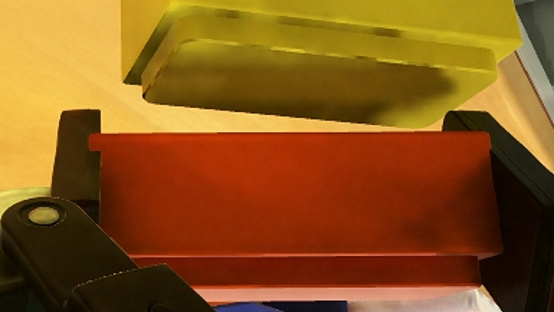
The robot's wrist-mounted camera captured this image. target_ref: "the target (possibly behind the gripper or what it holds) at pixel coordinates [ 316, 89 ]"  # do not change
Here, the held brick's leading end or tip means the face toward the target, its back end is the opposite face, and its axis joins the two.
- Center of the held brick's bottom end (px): (270, 154)
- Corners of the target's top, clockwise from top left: (181, 37), (509, 74), (425, 131), (136, 103)
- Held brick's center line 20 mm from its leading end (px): (279, 271)
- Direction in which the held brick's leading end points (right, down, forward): [-0.01, -0.94, 0.33]
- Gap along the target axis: 11.4 mm
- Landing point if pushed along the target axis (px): (265, 95)

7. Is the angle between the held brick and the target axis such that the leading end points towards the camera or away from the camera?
Towards

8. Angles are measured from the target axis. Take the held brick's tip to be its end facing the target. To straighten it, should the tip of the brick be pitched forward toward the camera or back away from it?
The tip should be pitched back away from the camera.

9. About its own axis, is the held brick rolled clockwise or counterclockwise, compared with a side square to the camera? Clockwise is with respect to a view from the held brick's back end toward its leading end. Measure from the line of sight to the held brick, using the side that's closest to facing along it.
Clockwise

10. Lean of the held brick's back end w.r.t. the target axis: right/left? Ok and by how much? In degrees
Left, 1 degree

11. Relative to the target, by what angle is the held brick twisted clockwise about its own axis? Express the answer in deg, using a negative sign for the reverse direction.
-12

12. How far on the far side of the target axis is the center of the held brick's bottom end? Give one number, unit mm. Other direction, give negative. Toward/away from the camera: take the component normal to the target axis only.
0.4
